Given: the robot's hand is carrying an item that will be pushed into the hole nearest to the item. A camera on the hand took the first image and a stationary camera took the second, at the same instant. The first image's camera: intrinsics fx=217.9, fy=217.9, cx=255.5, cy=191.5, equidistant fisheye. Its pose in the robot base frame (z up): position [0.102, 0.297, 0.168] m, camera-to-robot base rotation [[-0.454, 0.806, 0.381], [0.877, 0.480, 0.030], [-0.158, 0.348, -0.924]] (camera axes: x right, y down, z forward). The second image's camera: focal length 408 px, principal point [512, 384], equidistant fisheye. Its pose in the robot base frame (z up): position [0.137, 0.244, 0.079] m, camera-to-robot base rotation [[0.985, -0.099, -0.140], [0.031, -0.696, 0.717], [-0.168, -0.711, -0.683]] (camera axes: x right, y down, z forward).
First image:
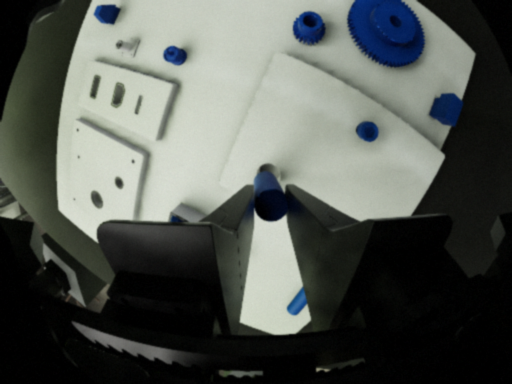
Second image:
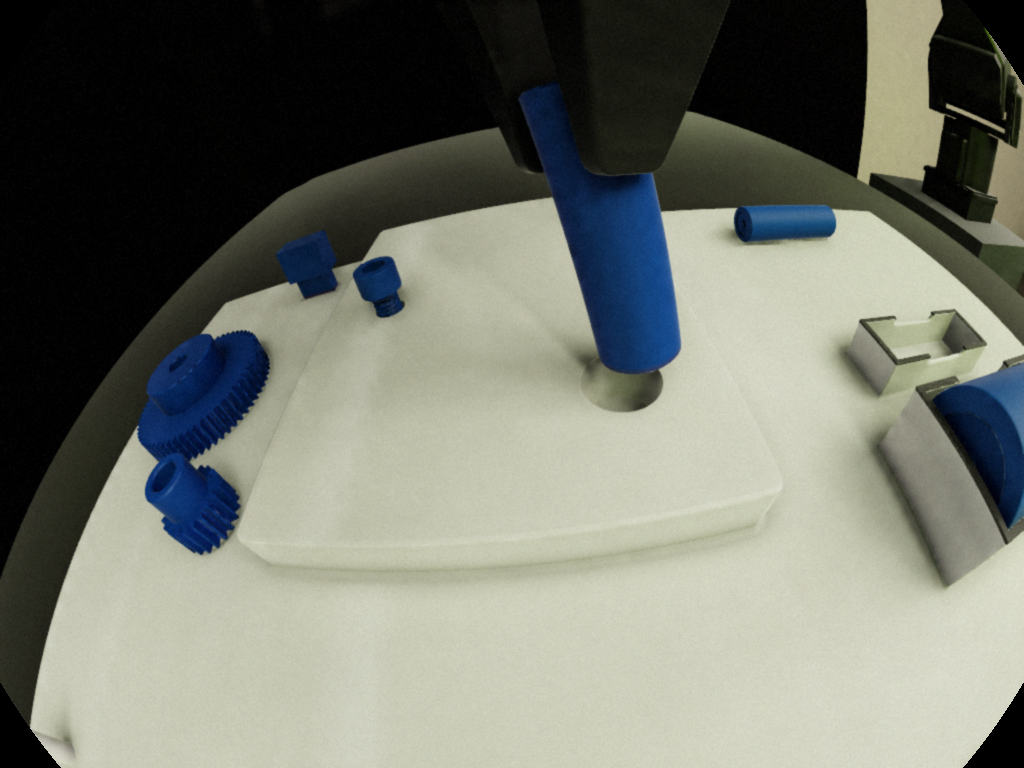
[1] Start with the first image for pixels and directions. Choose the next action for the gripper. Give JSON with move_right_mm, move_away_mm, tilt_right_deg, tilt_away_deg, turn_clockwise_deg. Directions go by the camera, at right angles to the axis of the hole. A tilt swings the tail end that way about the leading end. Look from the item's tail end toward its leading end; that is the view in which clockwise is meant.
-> {"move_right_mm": 0.2, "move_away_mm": -3.6, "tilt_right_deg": -8, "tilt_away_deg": 9, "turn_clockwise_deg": 0}
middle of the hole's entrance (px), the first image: [268, 175]
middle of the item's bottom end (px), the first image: [265, 182]
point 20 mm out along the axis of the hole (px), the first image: [265, 184]
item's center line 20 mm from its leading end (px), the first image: [267, 190]
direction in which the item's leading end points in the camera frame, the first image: [-0.02, -0.26, 0.97]
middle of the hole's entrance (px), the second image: [621, 380]
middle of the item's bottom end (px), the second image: [640, 349]
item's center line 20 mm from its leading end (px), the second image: [619, 252]
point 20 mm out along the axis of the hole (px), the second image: [622, 296]
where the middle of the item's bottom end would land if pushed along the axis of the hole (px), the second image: [638, 377]
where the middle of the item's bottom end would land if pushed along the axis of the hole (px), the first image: [266, 179]
